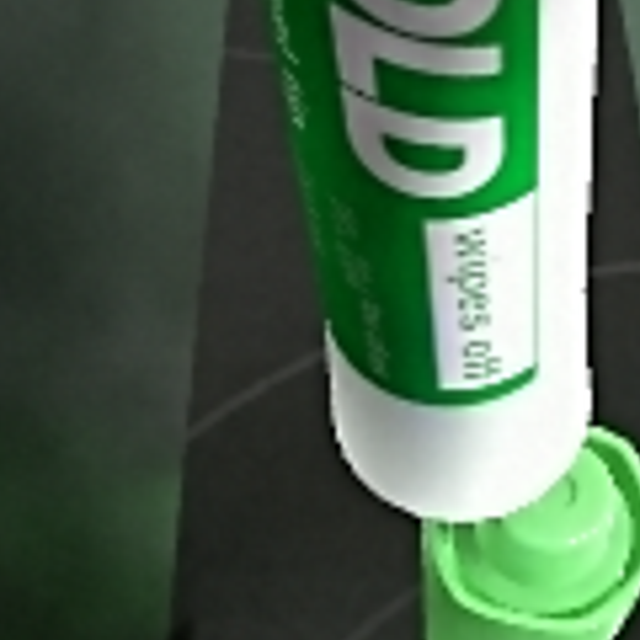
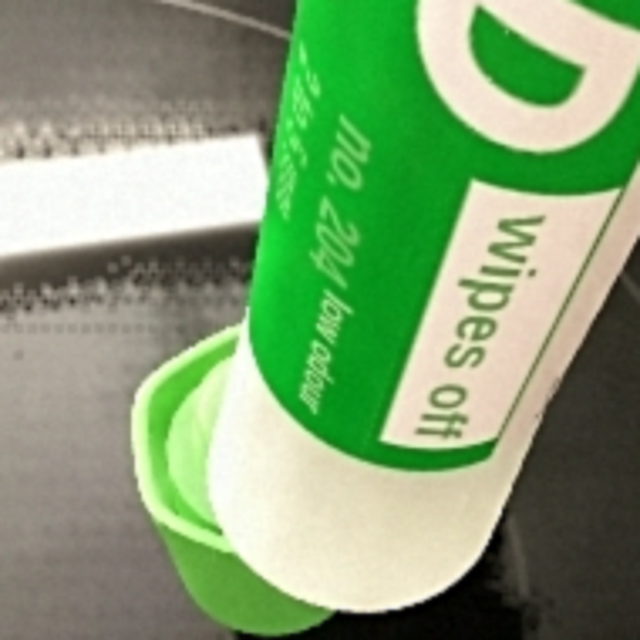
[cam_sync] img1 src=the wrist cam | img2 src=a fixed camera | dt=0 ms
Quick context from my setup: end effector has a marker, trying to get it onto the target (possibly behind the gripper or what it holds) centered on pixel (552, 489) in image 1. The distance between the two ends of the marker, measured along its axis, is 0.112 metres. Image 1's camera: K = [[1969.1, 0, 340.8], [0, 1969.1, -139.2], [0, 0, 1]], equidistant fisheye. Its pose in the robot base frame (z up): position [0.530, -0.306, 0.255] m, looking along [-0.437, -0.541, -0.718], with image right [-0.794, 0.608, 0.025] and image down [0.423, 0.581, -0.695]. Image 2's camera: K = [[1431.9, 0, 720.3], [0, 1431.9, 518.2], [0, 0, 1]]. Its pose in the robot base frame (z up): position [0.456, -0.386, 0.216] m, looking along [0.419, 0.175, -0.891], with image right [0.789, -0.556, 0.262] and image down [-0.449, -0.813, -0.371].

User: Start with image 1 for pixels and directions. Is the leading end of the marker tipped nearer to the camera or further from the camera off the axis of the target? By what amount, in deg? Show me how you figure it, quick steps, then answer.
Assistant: If it were straight, the marker would be seen about 29° from end-on
It's seen about 24° from end-on
Its upper end leans 29 - 24 = 5° nearer to the camera, so its leading end points further from the camera
Answer: Further, 5°
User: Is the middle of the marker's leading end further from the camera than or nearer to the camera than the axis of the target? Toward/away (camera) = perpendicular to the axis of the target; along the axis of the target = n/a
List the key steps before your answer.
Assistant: Image 1: leading end at (461, 404), target at (552, 489)
Image 2: leading end at (357, 480), target at (266, 407)
Let g be the gap along the axis, d the offset away from image 1's camera, and s the offset to the right in image 1
s ≈ -8.0 mm
In image 1 it looks 4.5 mm out along the axis: 0.45 g + 0.89 d + 0.05 s = 4.5
In image 2 it looks -5.0 mm out along the axis: 0.44 g - 0.82 d + 0.37 s = -5.0
Solving: g = 2.9 mm, d = 4.0 mm
Answer: Further
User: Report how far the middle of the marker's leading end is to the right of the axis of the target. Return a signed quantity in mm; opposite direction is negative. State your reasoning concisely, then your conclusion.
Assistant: Leading end at (461, 404), target at (552, 489)
Gap along the axis ≈ 2.9 mm
Pushed straight on, it lands at (458, 422)
Its miss has a component of 106.4 px to the left
Scale that way ≈ 13.33 px/mm
Offset = 106.4 / 13.33 = 8.0 mm
Answer: -8.0
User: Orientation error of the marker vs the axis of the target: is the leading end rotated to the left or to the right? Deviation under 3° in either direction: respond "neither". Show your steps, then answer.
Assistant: Leading end at (461, 404)
30 mm back along its center line: (446, 204)
If it were straight, that would be at (496, 175)
The difference has a component of 42.1 px to the left
At about 16.18 px/mm, that's 42.1 / 16.18 = 2.6 mm
Its upper end leans asin(2.6 / 30) = 5° that way, so its leading end points to the right
Answer: Right
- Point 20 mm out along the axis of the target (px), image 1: (587, 358)
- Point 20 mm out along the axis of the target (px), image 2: (259, 251)
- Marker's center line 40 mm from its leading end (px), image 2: (498, 77)
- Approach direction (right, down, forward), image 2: [-0.26, 0.37, 0.89]
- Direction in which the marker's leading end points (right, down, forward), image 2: [-0.36, 0.42, 0.83]
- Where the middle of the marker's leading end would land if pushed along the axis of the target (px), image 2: (356, 497)
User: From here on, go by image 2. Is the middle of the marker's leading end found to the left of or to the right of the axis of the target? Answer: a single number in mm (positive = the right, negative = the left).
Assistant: 6.0
